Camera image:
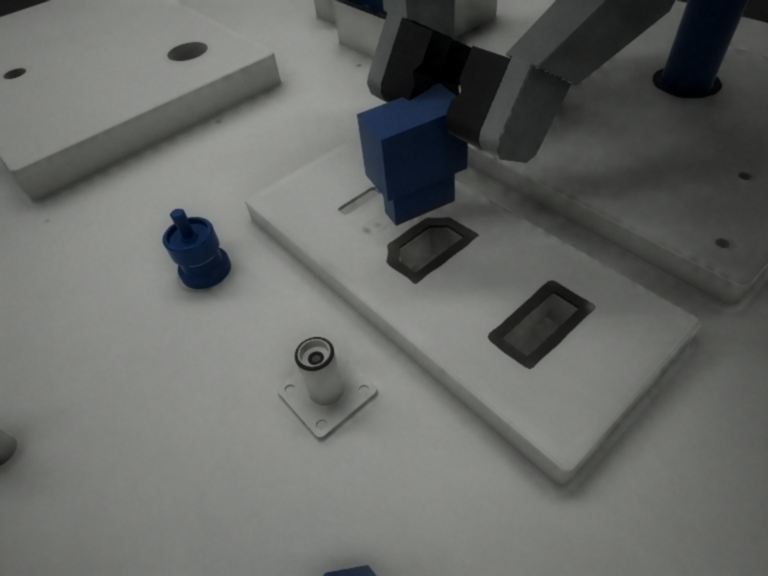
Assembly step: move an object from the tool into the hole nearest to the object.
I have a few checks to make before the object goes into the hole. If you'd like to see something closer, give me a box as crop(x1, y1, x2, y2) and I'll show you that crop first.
crop(290, 90, 550, 350)
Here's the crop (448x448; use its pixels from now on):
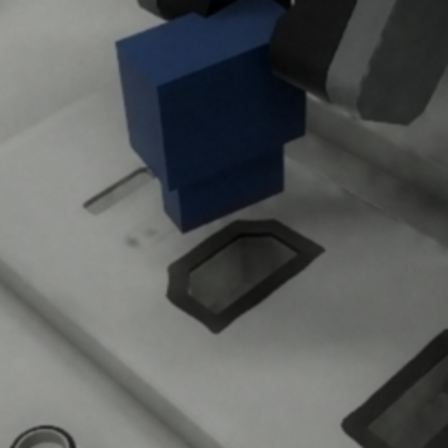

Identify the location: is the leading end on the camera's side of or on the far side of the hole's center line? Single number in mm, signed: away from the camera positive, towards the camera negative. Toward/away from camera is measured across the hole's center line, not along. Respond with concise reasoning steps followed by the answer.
Leading end at (220, 197), hole at (237, 266)
Gap along the axis ≈ 11.1 mm
Pushed straight in, it lands at (223, 251)
Its miss has a component of 15.8 px away from the camera
Scale that way ≈ 4.5 px/mm
Offset = 15.8 / 4.5 = 3.5 mm
=> +3.5

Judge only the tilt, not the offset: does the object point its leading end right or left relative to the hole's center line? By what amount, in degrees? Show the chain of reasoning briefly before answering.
Leading end at (220, 197)
20 mm back along its center line: (213, 81)
If it were straight, that would be at (215, 81)
The difference has a component of 2.3 px left
At about 7.63 px/mm, that's 2.3 / 7.63 = 0.3 mm
Its top leans asin(0.3 / 20) = 1° that way, so its leading end points right
=> 1° right

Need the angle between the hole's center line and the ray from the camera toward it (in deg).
45

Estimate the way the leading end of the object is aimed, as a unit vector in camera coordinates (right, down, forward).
[0.10, 0.64, 0.76]

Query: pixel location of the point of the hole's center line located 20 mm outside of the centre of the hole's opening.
(234, 164)

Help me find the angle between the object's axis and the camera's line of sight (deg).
49
